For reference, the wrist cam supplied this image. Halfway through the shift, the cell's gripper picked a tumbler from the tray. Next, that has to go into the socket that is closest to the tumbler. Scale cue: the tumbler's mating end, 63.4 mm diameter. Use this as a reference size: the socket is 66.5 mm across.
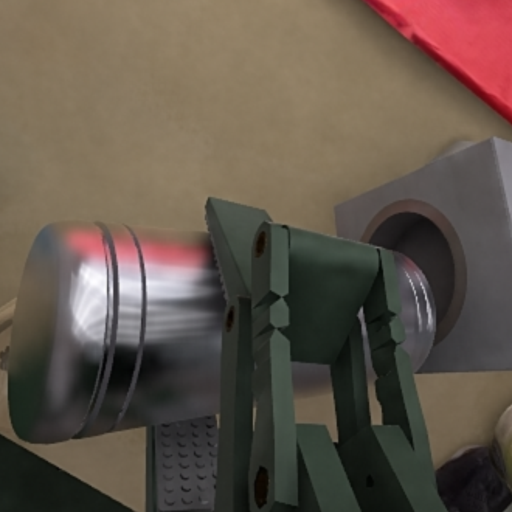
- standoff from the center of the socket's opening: 19 mm
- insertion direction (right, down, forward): [0.76, 0.12, 0.63]
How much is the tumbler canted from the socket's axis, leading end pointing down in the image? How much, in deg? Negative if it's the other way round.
1
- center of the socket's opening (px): [404, 273]
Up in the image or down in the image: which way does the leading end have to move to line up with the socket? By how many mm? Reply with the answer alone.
up, 20 mm
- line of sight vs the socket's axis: 43°
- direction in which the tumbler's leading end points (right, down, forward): [0.74, 0.15, 0.66]
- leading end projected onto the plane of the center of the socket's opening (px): [413, 312]
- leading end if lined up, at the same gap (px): [378, 273]
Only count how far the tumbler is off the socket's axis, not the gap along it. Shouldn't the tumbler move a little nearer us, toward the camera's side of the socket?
No
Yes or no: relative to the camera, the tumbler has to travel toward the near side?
No
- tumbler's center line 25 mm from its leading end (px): [350, 315]
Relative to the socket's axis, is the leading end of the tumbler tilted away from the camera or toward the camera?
away
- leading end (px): [387, 314]
